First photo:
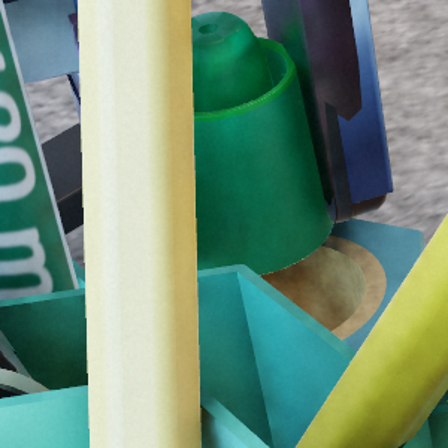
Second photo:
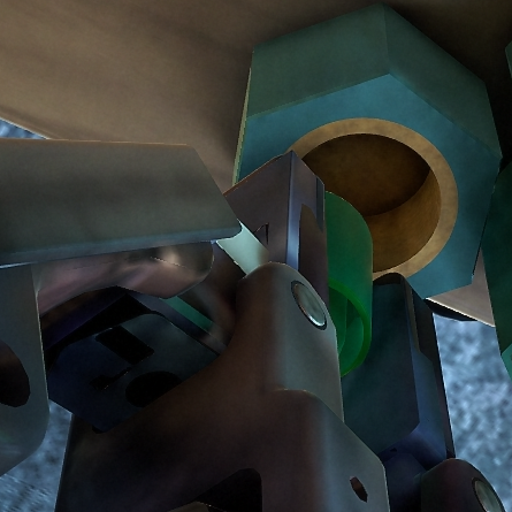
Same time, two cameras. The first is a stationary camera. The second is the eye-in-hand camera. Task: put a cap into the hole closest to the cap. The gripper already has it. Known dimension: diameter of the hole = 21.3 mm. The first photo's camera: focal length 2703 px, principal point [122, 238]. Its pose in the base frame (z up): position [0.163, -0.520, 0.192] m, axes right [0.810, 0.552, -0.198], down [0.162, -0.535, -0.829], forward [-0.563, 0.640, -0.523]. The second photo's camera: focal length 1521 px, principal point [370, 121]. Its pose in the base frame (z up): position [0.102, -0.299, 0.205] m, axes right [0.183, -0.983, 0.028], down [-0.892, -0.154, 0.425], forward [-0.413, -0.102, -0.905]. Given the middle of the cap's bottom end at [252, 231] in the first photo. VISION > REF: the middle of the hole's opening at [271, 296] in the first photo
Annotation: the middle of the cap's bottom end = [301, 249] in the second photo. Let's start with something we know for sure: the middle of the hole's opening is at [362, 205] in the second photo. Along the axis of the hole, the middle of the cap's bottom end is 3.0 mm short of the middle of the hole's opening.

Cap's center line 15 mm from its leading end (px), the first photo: [227, 119]
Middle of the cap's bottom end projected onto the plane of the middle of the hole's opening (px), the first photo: [256, 252]
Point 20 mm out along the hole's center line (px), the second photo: [365, 282]
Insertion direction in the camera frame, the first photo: [0.20, 0.83, 0.52]
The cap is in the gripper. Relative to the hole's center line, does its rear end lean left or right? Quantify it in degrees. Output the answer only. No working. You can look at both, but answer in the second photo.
1° right
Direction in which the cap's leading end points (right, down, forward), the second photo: [-0.04, -0.43, 0.90]
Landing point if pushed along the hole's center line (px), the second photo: [301, 238]
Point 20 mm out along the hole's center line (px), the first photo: [239, 145]
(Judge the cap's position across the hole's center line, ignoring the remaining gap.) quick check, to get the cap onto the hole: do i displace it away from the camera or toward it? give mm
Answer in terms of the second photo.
toward the camera, 5.0 mm
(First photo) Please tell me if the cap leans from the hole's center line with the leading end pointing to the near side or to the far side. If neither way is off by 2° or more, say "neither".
neither
